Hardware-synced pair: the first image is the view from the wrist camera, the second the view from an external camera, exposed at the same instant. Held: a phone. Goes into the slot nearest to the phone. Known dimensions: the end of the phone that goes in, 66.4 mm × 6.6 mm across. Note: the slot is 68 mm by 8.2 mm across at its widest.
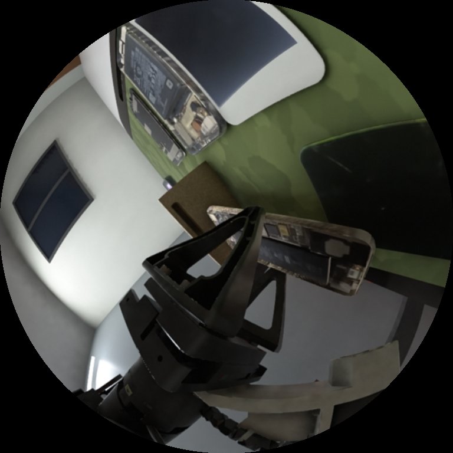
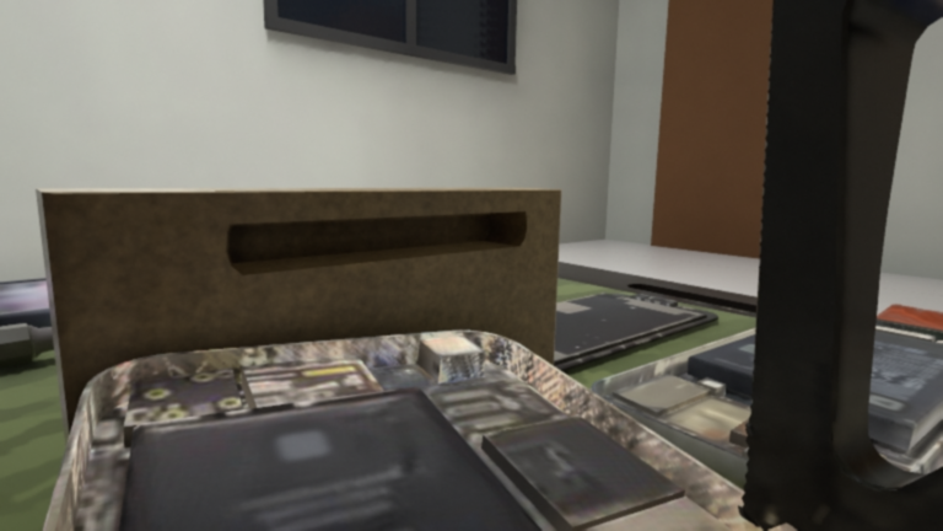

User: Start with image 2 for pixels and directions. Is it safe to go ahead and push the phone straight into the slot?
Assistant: No. Swing the phone's tail end 10 degrees up in the image and 9 degrees away from the camera, pivoting on its leading end. Roll it 3 degrees counterclockwise, as seen from its tail end. Shift the phone 24.8 mm up in the image and 11.6 mm away from the camera. Then slide it straight in.
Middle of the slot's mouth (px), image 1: (195, 227)
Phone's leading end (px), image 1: (221, 229)
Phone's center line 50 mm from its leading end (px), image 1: (257, 241)
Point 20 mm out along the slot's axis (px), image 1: (201, 230)
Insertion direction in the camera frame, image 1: [-0.45, -0.10, 0.89]
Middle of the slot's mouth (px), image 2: (408, 237)
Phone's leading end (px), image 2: (328, 355)
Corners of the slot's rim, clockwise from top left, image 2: (224, 224), (527, 211), (526, 245), (227, 276)
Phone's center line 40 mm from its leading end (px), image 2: (425, 500)
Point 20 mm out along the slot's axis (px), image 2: (475, 248)
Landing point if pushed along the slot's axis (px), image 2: (312, 346)
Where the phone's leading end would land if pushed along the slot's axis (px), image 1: (219, 229)
